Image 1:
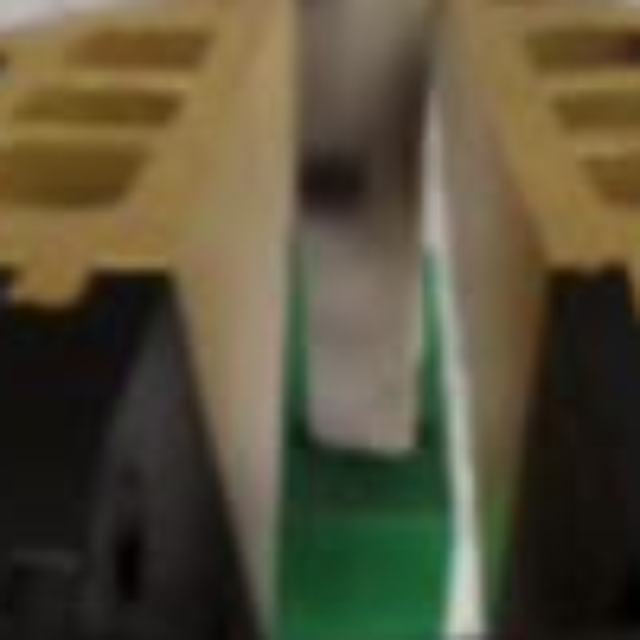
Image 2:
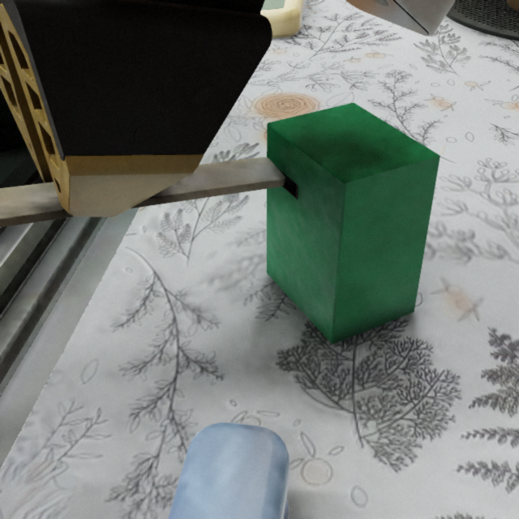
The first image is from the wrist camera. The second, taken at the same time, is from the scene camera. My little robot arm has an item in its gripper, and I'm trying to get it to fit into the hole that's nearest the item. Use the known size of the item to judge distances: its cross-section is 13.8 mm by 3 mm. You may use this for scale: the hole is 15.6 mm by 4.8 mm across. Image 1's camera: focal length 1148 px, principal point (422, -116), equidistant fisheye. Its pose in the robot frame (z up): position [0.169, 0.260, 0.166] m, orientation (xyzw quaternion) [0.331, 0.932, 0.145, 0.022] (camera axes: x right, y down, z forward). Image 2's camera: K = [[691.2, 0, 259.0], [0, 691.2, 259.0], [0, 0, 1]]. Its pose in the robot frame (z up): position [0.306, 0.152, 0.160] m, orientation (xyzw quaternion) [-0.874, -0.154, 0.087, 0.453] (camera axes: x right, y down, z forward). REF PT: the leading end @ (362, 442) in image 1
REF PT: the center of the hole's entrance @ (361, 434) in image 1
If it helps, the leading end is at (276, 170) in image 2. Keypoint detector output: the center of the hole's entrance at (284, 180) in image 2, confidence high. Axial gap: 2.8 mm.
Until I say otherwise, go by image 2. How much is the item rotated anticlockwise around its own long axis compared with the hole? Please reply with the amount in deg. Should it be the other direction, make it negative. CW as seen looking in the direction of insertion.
-9

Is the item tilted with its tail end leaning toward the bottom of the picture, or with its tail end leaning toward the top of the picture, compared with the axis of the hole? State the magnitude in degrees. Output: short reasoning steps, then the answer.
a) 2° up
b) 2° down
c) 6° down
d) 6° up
Leading end at (276, 170)
50 mm back along its center line: (134, 189)
If it were straight, that would be at (133, 209)
The difference has a component of 18.7 px toward the top of the picture
At about 3.35 px/mm, that's 18.7 / 3.35 = 5.6 mm
Its tail end leans asin(5.6 / 50) = 6° that way, so its leading end points toward the bottom of the picture
Answer: d

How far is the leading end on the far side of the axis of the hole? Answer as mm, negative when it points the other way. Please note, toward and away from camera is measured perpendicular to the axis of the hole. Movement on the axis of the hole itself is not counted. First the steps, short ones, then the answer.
Image 2: leading end at (276, 170), hole at (284, 180)
Image 1: leading end at (362, 442), hole at (361, 434)
Let g be the gap along the axis, d the offset away from image 2's camera, and s the offset downward in image 2
s ≈ -3.8 mm
In image 2 it looks 1.5 mm out along the axis: 0.89 g + 0.45 d = 1.5
In image 1 it looks 0.2 mm across the axis (right is positive): 0.84 d - 0.55 s = 0.2
Solving: g = 2.8 mm, d = -2.2 mm
Answer: -2.2

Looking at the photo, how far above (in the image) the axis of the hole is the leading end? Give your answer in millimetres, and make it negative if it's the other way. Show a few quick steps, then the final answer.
Leading end at (276, 170), hole at (284, 180)
Gap along the axis ≈ 2.8 mm
Pushed straight in, it lands at (284, 168)
Its miss has a component of 11.4 px toward the top of the picture
Scale that way ≈ 3.0 px/mm
Offset = 11.4 / 3.0 = 3.8 mm
Answer: 3.8

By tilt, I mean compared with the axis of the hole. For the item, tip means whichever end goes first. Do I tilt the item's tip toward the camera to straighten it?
Yes.
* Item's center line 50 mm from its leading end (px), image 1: (361, 155)
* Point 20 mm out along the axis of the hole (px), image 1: (363, 324)
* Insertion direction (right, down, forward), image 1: [-0.04, 0.96, 0.28]
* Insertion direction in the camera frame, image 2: [0.88, -0.28, 0.39]
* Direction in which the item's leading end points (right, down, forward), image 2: [0.86, -0.17, 0.48]
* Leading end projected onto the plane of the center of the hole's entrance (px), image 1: (362, 456)
